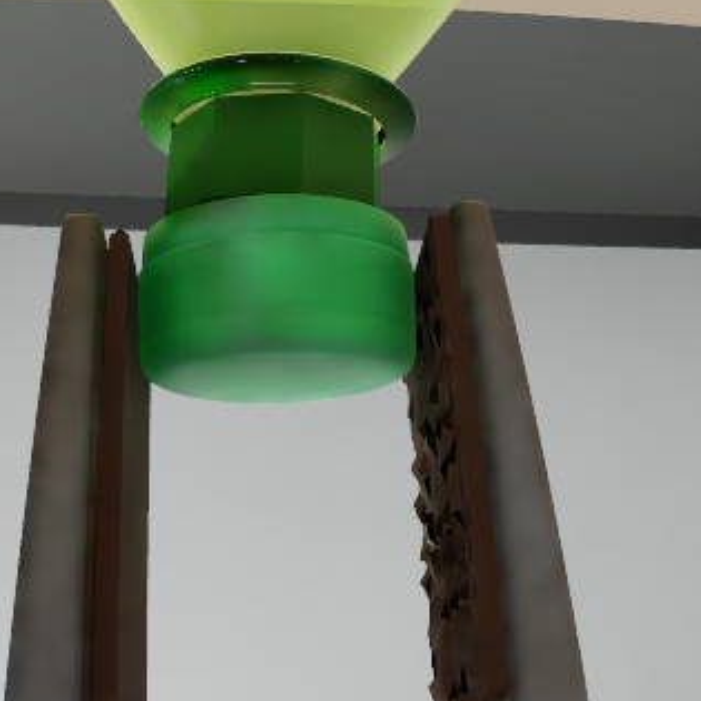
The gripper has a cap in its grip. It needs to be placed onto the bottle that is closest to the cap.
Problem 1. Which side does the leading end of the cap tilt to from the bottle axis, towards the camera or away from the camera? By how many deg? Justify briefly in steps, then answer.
Leading end at [274, 244]
10 mm back along its center line: [277, 331]
If it were straight, that would be at [271, 331]
The difference has a component of 0.0 px towards the camera
At about 2.41 px/mm, that's 0.0 / 2.41 = 0.0 mm
Its rear end leans asin(0.0 / 10) = 0° that way
=> 0°
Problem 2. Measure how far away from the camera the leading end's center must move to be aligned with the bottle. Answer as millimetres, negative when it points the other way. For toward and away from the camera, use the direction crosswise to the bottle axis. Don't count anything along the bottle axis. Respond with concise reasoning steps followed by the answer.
Leading end at [274, 244], bottle at [274, 234]
Gap along the axis ≈ 1.4 mm
Pushed straight on, it lands at [275, 232]
Its miss has a component of 1.5 px towards the camera
Scale that way ≈ 3.14 px/mm
Offset = 1.5 / 3.14 = 0.5 mm
=> 0.5
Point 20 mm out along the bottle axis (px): [268, 411]
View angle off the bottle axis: 70°
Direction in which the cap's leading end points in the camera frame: [-0.01, -0.92, 0.39]
